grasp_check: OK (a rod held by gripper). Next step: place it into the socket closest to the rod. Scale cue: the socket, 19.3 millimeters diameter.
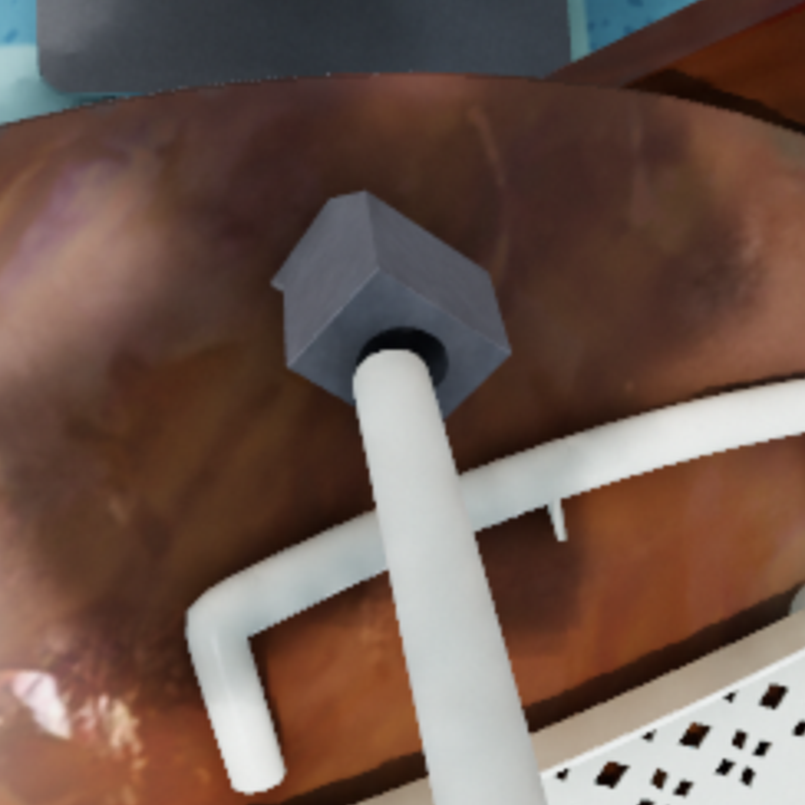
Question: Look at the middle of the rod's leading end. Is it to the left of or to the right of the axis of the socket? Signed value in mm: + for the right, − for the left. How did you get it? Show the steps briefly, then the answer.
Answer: Leading end at (391, 380), socket at (402, 365)
Gap along the axis ≈ 4.4 mm
Pushed straight in, it lands at (389, 367)
Its miss has a component of 13.3 px to the left
Scale that way ≈ 4.83 px/mm
Offset = 13.3 / 4.83 = 2.8 mm
So: -2.8
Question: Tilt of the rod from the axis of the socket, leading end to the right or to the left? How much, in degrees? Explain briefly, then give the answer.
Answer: Leading end at (391, 380)
50 mm back along its center line: (429, 544)
If it were straight, that would be at (415, 550)
The difference has a component of 14.9 px to the right
At about 5.76 px/mm, that's 14.9 / 5.76 = 2.6 mm
Its rear end leans asin(2.6 / 50) = 3° that way, so its leading end points to the left
So: 3° left
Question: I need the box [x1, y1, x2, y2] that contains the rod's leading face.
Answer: [353, 348, 428, 411]
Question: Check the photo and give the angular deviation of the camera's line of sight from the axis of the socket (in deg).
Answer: 37
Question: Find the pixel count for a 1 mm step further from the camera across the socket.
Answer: 3.9
